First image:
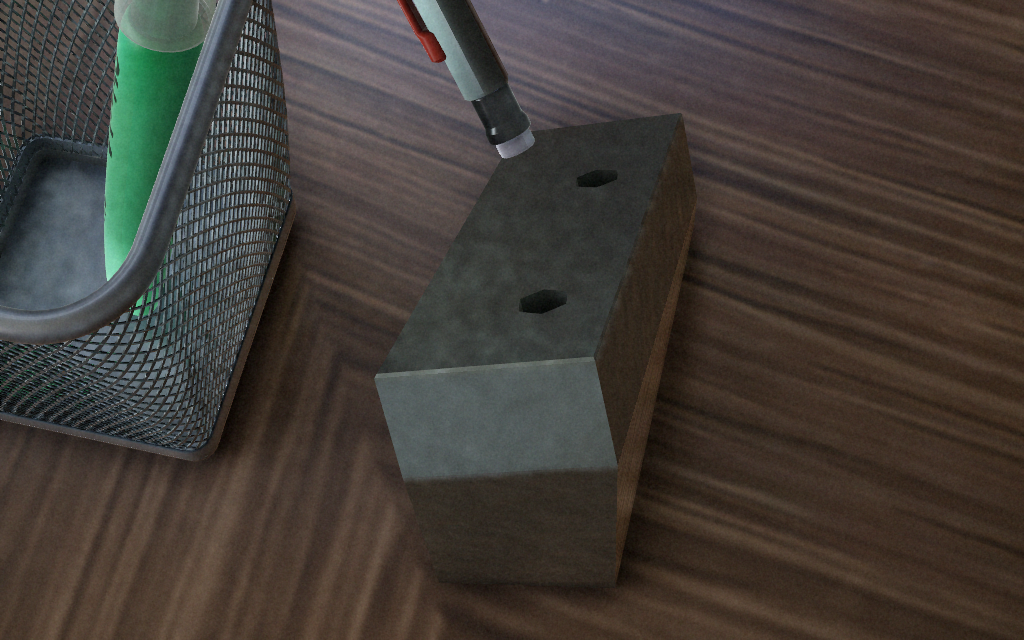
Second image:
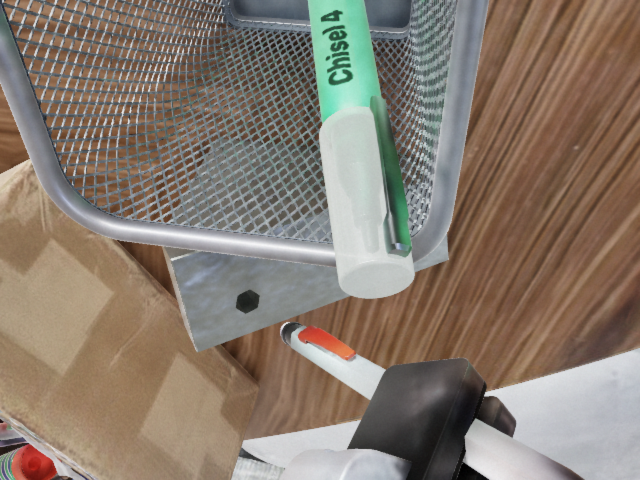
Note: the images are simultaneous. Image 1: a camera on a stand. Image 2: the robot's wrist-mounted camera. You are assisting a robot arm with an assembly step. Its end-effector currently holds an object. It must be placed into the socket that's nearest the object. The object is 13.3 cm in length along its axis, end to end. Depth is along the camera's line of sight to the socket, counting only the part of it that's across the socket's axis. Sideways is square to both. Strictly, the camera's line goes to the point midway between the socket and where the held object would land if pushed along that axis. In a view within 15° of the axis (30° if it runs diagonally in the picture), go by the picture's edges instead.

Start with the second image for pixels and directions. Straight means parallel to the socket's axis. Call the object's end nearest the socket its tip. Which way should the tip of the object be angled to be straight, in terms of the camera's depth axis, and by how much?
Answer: Toward the camera, 14°

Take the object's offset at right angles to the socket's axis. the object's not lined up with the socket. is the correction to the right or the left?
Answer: to the left

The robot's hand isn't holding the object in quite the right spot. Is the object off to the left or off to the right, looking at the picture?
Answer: It's off to the right.

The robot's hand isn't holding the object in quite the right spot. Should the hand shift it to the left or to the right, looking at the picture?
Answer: It should shift it to the left.
